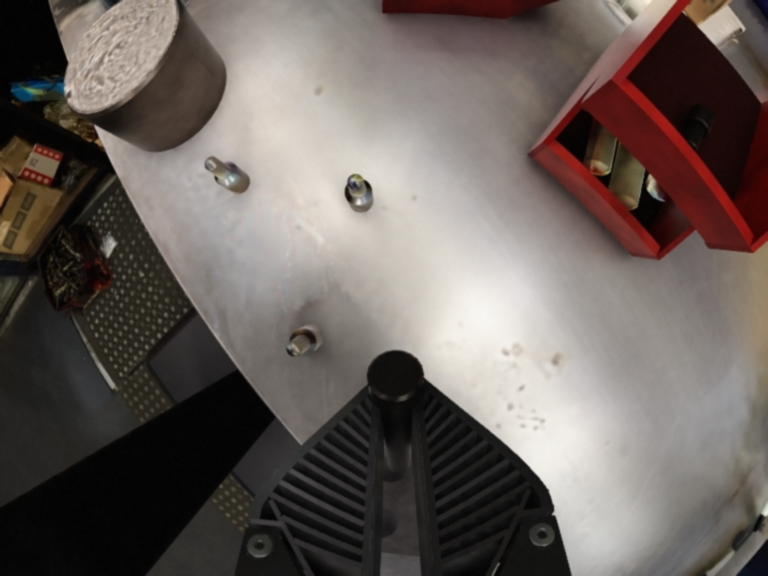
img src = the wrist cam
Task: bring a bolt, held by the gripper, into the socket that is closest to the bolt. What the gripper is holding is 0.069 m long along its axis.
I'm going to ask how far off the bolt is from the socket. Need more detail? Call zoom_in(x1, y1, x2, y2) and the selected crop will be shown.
zoom_in(320, 370, 460, 510)
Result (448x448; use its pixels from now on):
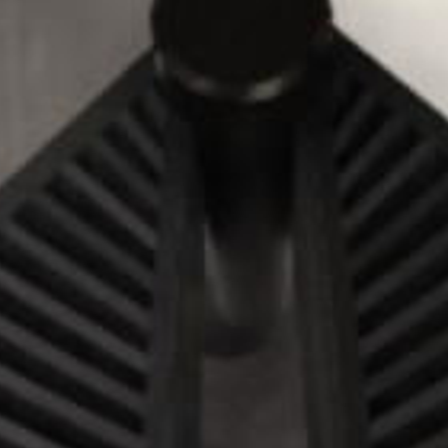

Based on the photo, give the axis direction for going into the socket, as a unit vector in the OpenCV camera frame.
[-0.01, 0.93, 0.37]

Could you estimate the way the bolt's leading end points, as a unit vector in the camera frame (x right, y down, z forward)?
[0.05, 0.68, 0.73]

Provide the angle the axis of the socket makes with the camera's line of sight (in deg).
40.5°

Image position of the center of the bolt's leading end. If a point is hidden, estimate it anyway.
[253, 299]

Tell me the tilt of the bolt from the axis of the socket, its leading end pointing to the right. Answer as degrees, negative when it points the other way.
+2.0

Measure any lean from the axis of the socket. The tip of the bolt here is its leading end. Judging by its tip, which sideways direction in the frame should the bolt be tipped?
Left

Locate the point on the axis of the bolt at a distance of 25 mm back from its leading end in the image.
[250, 230]

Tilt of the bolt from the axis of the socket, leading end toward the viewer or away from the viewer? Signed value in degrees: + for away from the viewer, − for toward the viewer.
+25.5

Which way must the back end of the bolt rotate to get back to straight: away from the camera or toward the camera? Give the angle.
Away from the camera, 25.5°

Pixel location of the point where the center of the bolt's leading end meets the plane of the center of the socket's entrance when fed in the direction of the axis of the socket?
[252, 318]

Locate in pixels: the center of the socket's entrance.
[224, 316]

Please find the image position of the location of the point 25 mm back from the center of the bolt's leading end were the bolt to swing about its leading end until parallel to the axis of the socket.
[262, 141]

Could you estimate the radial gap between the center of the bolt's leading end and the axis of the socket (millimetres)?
3.3 mm
